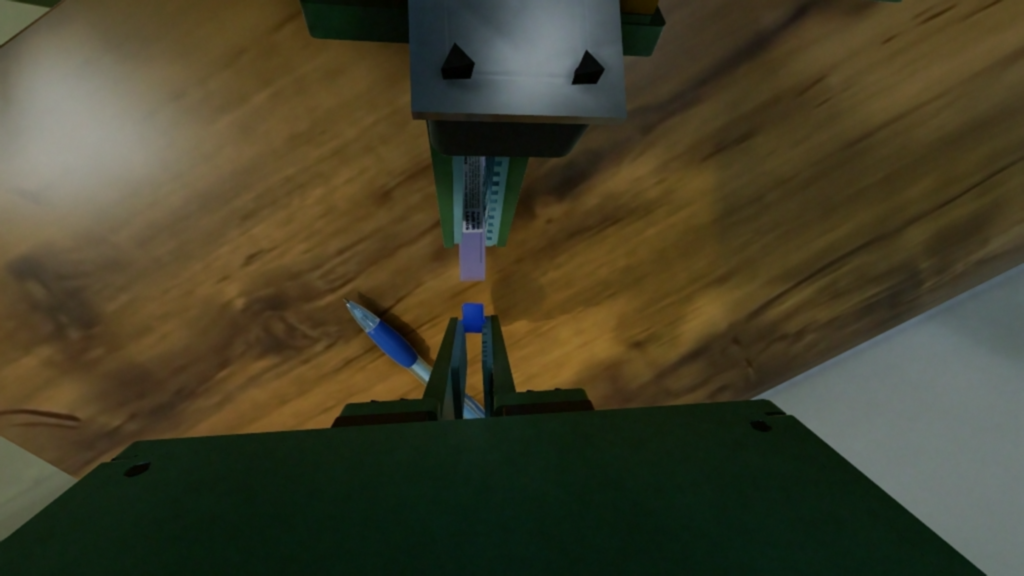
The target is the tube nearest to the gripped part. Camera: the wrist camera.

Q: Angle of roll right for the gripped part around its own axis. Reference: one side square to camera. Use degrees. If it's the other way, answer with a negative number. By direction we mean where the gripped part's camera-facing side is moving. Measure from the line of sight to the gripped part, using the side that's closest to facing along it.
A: -13
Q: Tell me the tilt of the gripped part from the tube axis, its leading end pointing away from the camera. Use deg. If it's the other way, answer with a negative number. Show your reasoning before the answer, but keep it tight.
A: Leading end at (472, 304)
10 mm back along its center line: (474, 325)
If it were straight, that would be at (472, 323)
The difference has a component of 1.7 px toward the camera
At about 1.16 px/mm, that's 1.7 / 1.16 = 1.5 mm
Its rear end leans asin(1.5 / 10) = 9° that way, so its leading end points away from the camera
Final answer: +9
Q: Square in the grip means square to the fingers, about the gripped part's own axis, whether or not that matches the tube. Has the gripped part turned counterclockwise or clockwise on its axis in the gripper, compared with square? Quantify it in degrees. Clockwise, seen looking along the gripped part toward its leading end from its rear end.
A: counterclockwise, 10°
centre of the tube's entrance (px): (472, 278)
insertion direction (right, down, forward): [0.04, -0.90, -0.44]
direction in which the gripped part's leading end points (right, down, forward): [-0.02, -0.95, -0.31]
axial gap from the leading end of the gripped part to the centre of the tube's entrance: 12.5 mm
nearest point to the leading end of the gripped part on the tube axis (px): (472, 304)
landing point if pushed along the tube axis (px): (472, 278)
